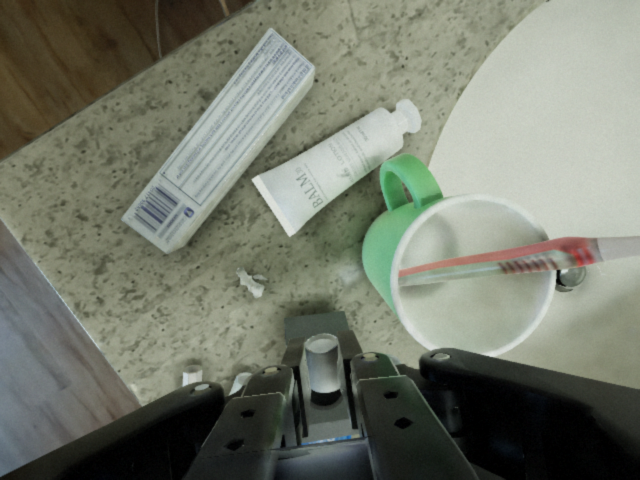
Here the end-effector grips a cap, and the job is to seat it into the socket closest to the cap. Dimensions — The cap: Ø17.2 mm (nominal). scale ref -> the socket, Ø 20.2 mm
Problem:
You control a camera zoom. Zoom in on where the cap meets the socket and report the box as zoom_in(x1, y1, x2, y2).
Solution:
zoom_in(210, 250, 440, 480)
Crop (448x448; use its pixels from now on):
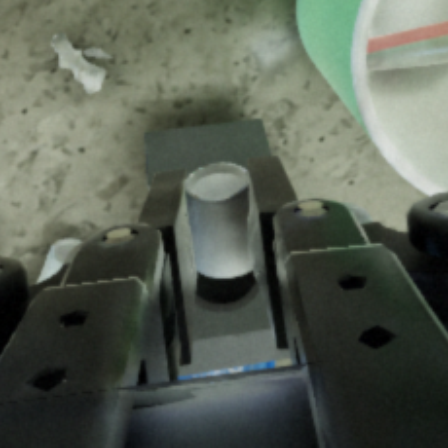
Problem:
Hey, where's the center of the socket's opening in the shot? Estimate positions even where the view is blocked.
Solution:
(220, 264)
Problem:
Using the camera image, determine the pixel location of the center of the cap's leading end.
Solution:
(228, 252)
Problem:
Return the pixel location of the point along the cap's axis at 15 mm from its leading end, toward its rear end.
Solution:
(219, 191)
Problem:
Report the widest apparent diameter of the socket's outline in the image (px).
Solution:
75 px
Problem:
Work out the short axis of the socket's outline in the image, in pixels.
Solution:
74 px
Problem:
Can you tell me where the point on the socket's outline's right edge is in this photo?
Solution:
(258, 266)
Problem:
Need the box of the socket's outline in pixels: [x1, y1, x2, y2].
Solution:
[183, 229, 258, 303]
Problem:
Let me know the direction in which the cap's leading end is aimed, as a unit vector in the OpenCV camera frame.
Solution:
[0.14, 0.97, 0.22]
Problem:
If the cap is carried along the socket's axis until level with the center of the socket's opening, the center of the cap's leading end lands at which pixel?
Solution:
(226, 315)
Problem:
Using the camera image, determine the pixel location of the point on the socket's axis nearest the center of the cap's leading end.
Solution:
(222, 198)
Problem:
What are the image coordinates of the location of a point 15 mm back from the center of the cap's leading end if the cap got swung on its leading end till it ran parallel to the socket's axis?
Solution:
(229, 215)
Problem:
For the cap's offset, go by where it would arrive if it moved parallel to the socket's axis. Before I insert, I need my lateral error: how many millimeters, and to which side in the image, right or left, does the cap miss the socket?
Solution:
1.7 mm, right
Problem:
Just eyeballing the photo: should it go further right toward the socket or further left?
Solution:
It should go further left.
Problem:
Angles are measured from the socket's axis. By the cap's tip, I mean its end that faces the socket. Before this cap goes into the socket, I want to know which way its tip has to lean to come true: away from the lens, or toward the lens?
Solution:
Away from the lens
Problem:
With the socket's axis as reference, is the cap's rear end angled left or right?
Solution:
Left
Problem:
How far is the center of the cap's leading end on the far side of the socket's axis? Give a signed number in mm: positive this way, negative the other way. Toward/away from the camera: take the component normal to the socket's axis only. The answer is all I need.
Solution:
-12.8
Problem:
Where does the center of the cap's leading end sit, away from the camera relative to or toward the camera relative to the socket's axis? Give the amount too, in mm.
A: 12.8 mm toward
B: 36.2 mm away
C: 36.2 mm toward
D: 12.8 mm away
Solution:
A
